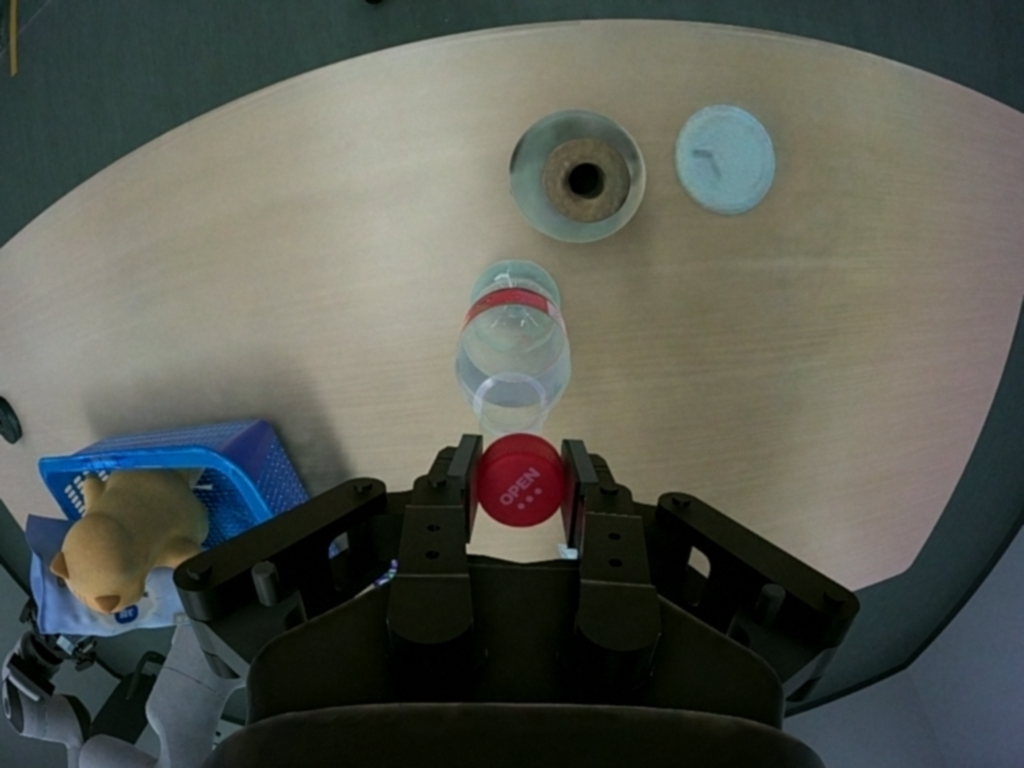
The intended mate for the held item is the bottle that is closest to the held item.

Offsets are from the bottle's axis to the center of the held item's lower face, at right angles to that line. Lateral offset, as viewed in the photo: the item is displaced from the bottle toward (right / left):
Right

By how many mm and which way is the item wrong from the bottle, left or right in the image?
4 mm right

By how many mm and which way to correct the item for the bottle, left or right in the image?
4 mm left

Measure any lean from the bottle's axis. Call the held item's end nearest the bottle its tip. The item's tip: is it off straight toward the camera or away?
Away, by 13°.

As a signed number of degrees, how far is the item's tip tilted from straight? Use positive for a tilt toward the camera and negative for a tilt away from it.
-13°
